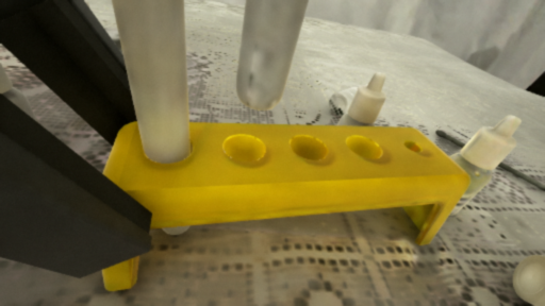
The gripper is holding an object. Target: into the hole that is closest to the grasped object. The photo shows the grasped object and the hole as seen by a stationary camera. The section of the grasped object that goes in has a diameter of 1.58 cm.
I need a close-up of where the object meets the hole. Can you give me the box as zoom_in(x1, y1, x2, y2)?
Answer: zoom_in(100, 0, 340, 240)
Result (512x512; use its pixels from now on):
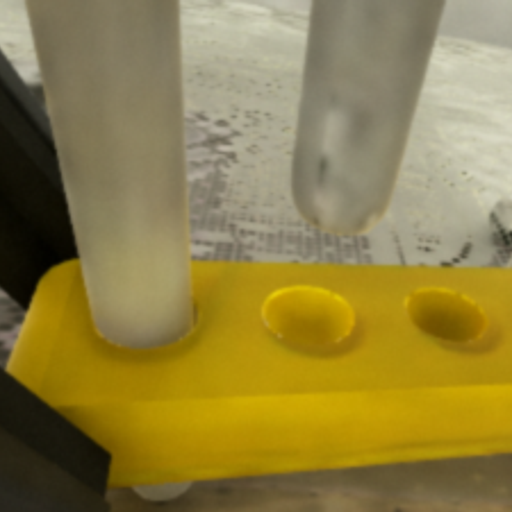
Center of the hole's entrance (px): (309, 313)
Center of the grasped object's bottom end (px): (335, 219)
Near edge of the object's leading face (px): (333, 239)
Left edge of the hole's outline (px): (264, 307)
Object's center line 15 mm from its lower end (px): (354, 126)
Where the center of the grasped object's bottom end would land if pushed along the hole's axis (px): (320, 315)

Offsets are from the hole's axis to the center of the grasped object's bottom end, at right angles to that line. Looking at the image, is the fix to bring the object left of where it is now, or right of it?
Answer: The fix is to bring it left.

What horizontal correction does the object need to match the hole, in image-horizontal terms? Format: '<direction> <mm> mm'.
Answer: left 2.1 mm
